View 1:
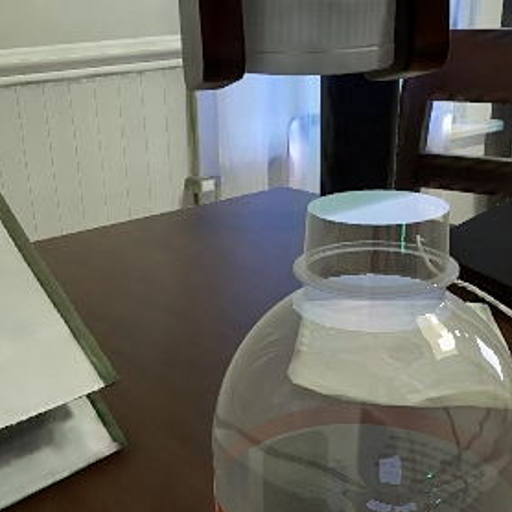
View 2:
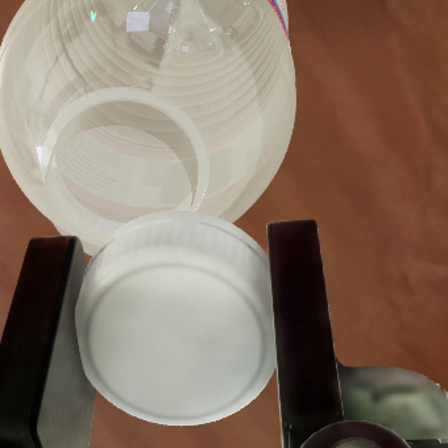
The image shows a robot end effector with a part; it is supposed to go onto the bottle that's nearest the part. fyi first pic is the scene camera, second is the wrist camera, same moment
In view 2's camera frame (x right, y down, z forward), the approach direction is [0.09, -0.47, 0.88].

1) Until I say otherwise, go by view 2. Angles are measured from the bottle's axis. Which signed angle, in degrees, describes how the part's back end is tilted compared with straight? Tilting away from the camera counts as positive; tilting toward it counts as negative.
-2°
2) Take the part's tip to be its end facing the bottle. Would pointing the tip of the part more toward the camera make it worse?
No
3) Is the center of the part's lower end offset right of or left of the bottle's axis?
Right
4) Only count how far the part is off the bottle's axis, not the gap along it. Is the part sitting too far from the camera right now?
Yes
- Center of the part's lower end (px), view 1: (306,64)
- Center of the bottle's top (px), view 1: (377,206)
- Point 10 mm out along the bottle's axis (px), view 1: (380,148)
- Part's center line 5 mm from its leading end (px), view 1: (307,32)
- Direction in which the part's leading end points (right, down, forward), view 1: [0.03, 0.88, 0.47]
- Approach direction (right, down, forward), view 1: [0.05, 0.90, 0.43]
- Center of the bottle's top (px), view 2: (117,196)
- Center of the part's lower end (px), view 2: (181,301)
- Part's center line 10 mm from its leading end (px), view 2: (175,337)
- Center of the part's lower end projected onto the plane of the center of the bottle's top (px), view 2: (189,227)
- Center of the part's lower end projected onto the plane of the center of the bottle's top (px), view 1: (305,202)
